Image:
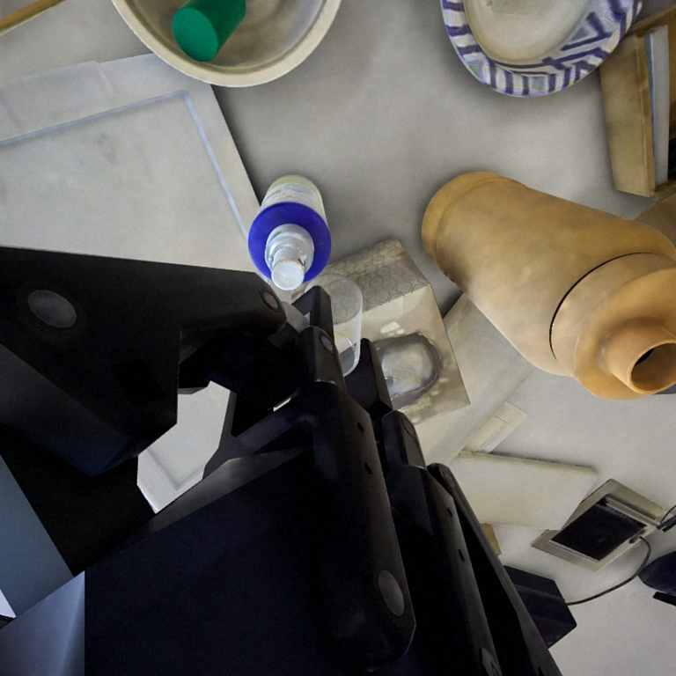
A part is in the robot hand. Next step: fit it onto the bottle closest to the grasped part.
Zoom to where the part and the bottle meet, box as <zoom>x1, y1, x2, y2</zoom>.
<zoom>240, 200, 440, 400</zoom>
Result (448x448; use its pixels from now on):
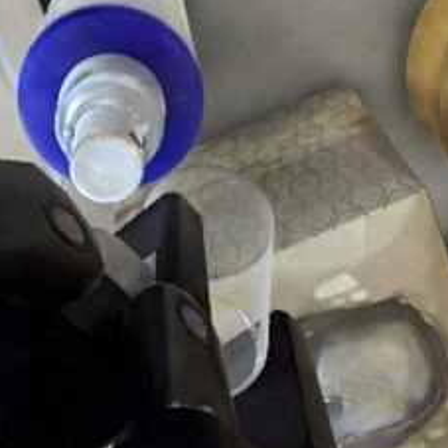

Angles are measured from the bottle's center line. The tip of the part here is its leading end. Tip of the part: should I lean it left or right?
Left.

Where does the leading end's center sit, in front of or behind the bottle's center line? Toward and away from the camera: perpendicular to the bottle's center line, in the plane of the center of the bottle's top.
In front

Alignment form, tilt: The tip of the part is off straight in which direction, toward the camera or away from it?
The tip is off straight by 7° toward the camera.
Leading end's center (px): [208, 224]
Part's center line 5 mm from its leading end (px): [206, 238]
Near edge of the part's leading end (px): [206, 164]
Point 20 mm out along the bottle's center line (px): [103, 202]
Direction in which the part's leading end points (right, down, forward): [0.05, -0.57, 0.82]
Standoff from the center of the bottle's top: 45.4 mm
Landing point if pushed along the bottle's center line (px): [193, 144]
